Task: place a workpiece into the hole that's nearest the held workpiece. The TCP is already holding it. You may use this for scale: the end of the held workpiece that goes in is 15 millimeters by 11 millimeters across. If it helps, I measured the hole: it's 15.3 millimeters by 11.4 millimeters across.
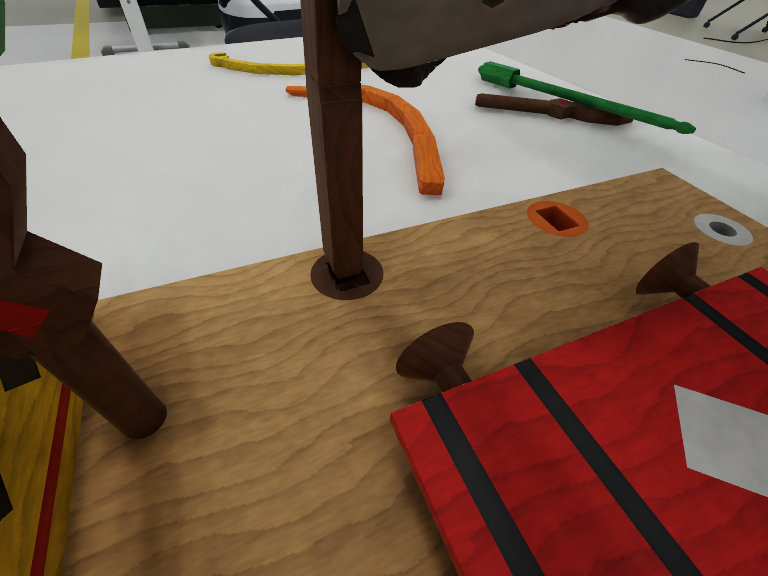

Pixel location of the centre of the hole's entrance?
(347, 272)

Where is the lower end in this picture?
(343, 266)

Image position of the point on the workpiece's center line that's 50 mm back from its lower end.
(335, 136)

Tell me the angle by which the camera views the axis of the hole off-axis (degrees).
45 degrees

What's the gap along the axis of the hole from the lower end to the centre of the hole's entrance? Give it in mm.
2.3 mm

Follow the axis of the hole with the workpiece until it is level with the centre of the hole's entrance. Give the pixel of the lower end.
(343, 270)

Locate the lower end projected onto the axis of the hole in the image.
(346, 268)

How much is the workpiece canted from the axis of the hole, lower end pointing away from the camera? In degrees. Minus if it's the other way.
-2

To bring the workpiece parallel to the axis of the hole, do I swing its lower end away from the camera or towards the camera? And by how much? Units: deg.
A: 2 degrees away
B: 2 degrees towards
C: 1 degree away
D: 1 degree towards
A

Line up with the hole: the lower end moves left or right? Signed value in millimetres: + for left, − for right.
-1.4

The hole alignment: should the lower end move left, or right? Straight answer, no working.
Right

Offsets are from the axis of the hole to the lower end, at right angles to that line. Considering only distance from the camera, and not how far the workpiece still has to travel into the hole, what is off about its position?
It is too far from the camera
